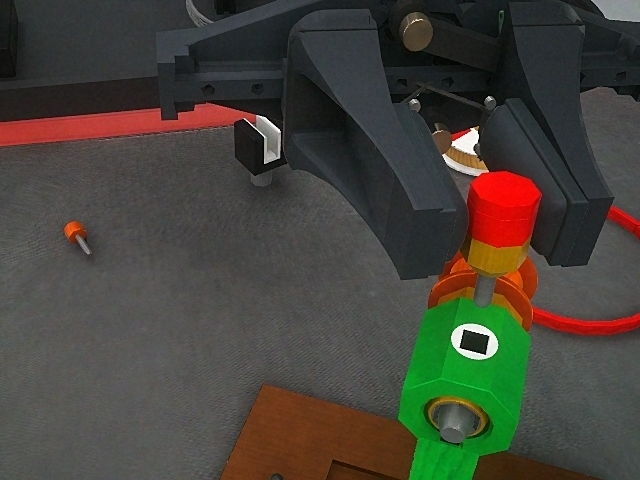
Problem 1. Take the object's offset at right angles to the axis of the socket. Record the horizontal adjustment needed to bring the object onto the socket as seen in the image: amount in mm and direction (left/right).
0.9 mm right
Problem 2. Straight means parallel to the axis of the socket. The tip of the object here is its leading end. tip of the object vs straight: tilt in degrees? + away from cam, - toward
-6.7°
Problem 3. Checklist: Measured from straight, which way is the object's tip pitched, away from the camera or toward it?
The tip is pitched 6.7° toward the camera.
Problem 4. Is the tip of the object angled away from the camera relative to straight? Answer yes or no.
no
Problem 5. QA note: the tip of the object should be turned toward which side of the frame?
Left
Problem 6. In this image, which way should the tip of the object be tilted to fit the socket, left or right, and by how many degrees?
Left, 2.5 degrees
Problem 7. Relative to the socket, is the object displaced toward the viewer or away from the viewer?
Away from the viewer
